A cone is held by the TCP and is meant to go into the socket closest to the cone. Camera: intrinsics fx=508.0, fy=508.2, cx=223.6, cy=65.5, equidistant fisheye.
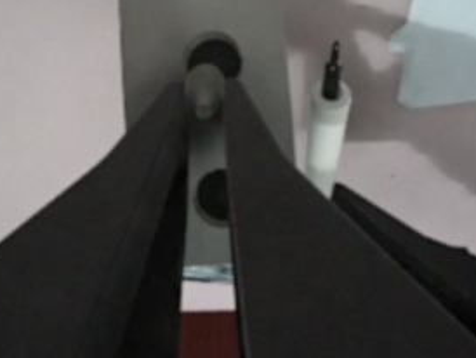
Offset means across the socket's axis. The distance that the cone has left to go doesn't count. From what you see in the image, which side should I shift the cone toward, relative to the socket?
The right

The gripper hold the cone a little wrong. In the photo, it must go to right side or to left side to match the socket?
Right side

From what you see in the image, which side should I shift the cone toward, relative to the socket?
The right

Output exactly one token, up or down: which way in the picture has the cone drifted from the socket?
down

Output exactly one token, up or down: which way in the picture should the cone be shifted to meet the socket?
up

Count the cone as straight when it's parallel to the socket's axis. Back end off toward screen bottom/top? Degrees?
Toward screen bottom, 24.7°
